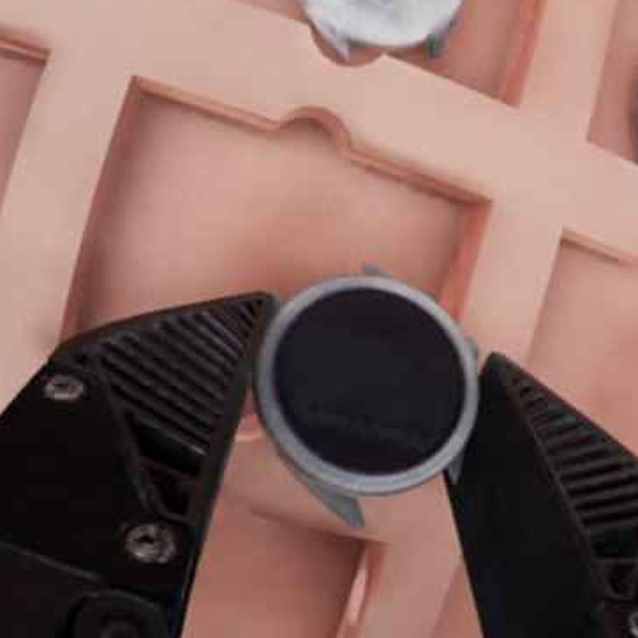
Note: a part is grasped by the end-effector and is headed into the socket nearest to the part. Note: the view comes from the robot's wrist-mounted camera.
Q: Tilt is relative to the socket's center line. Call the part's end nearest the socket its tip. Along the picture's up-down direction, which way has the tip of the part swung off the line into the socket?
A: Downward
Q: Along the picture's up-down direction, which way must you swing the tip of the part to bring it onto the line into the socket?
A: Upward
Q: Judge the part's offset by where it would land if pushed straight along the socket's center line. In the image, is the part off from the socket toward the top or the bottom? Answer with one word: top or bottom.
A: bottom
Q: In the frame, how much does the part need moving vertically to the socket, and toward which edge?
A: 21 mm, toward the top edge
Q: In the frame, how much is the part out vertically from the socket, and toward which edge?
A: 21 mm, toward the bottom edge
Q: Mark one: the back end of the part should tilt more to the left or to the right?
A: left
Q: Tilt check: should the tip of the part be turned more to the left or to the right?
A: right
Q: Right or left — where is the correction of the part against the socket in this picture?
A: Left
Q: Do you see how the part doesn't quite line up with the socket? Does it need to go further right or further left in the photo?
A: It needs to go further left.
